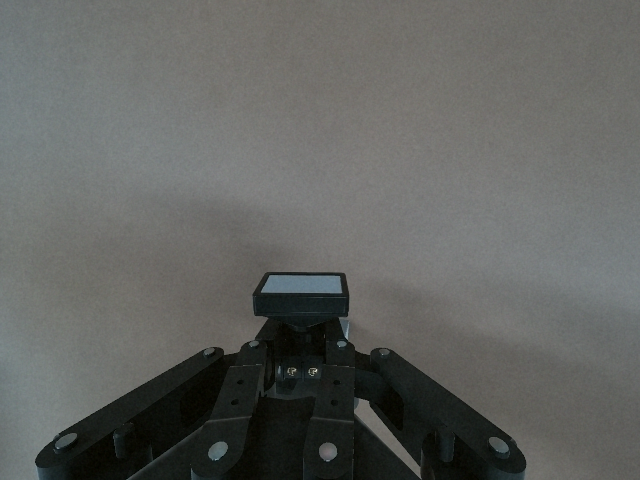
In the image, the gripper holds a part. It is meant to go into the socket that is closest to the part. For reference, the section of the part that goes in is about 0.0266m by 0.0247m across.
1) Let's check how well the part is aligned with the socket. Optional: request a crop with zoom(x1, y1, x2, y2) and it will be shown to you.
zoom(170, 200, 380, 410)
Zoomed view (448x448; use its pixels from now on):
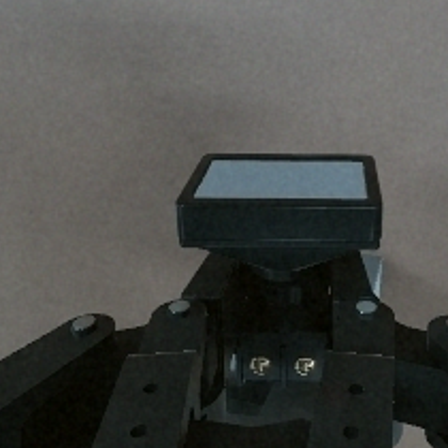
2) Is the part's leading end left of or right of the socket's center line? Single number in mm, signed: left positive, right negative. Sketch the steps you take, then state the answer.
Leading end at [287, 357], socket at [223, 378]
Gap along the axis ≈ 5.7 mm
Pushed straight in, it lands at [285, 376]
Its miss has a component of 62.1 px right
Scale that way ≈ 3.39 px/mm
Offset = 62.1 / 3.39 = 18.3 mm
Answer: -18.3
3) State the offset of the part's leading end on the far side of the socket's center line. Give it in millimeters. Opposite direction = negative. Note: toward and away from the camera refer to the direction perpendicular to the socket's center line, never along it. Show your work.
Leading end at [287, 357], socket at [223, 378]
Gap along the axis ≈ 5.7 mm
Pushed straight in, it lands at [285, 376]
Its miss has a component of 5.1 px farther from the camera
Scale that way ≈ 2.02 px/mm
Offset = 5.1 / 2.02 = 2.5 mm
Answer: 2.5
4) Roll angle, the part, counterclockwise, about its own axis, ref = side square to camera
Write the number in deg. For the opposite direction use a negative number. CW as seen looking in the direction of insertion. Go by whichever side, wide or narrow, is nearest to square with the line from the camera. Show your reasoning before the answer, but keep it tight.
Across its leading end, its midline runs from [243, 356] to [331, 358]
Square to the camera, that would run from [242, 360] to [331, 355]
So it's rolled about 6° clockwise
Answer: -6
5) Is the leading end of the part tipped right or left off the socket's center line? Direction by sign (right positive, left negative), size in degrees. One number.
6
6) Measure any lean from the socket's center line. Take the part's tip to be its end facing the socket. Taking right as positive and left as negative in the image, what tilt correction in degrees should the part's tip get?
-6°
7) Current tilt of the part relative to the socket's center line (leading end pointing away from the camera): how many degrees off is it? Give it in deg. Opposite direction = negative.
12
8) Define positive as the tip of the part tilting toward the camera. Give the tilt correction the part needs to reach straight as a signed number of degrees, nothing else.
12
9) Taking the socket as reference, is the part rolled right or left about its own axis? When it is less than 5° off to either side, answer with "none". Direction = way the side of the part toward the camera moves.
Right
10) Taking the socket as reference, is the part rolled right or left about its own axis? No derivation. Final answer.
Right
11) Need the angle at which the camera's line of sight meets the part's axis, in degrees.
48°
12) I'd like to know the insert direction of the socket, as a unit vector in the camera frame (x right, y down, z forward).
[-0.08, 1.00, 0.05]
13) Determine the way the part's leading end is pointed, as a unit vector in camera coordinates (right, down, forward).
[0.00, 0.96, 0.26]
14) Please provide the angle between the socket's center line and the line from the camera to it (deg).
58°
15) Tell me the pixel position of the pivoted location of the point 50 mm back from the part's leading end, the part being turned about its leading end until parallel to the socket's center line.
[300, 192]
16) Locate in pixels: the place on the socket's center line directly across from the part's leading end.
[224, 359]
